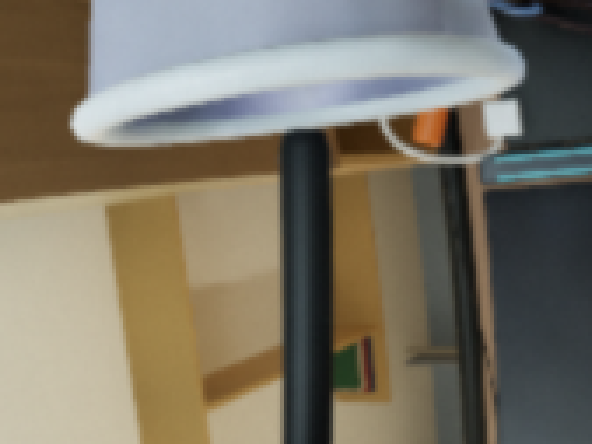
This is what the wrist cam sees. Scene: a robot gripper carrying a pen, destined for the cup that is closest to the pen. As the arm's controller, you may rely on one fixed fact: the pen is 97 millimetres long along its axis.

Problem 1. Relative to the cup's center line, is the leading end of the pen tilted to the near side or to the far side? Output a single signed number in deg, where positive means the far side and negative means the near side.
4.2

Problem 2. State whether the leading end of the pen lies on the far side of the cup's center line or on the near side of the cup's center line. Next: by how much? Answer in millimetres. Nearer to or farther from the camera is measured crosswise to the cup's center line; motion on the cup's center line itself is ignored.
Unclear from this view: somewhere between 3 mm to the near side and 26 mm to the far side. I'd look again from closer, or from another side.

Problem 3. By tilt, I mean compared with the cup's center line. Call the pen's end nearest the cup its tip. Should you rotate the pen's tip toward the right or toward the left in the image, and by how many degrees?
Toward the left, 6.2°
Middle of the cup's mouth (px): [301, 112]
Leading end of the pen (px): [303, 132]
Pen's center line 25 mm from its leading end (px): [306, 253]
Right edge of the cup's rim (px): [497, 91]
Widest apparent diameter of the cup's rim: 405 px
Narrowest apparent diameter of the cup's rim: 42 px
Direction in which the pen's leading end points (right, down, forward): [-0.02, -1.00, -0.08]
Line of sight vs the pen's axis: 81.6°
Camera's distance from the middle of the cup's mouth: 15.8 cm
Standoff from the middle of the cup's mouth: 3 mm
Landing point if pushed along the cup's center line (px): [301, 116]
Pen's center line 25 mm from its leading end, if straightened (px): [319, 251]
